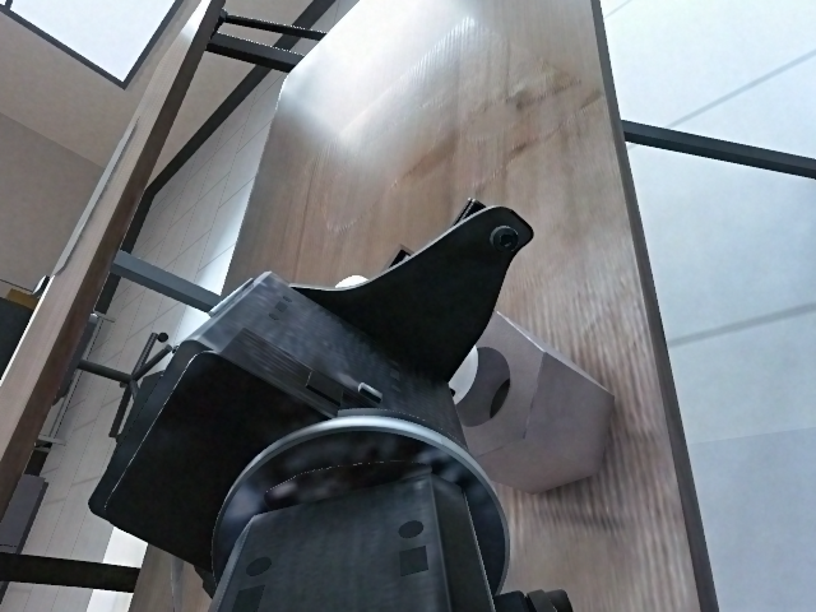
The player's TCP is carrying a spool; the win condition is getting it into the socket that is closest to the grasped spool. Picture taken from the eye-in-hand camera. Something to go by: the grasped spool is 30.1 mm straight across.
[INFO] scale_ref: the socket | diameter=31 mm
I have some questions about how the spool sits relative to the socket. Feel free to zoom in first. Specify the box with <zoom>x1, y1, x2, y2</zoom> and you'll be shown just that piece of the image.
<zoom>350, 250, 530, 430</zoom>
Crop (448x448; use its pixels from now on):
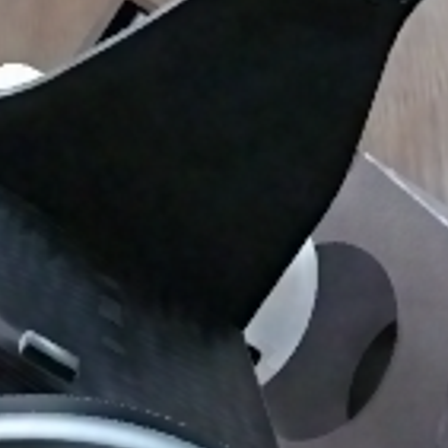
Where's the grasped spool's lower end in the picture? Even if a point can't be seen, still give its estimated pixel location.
x=237, y=300
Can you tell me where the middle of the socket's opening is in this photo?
x=311, y=338
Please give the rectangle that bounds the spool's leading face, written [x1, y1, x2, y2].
[163, 203, 318, 402]
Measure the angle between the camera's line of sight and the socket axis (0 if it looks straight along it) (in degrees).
43.4 degrees
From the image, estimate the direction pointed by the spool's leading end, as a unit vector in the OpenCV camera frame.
[0.71, 0.39, 0.59]
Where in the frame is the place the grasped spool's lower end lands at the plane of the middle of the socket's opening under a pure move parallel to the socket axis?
x=302, y=332
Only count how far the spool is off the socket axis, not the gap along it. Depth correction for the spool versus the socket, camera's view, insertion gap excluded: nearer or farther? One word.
nearer
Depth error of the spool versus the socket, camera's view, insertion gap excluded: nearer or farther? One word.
farther
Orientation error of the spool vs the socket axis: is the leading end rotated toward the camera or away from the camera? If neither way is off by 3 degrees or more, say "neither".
neither
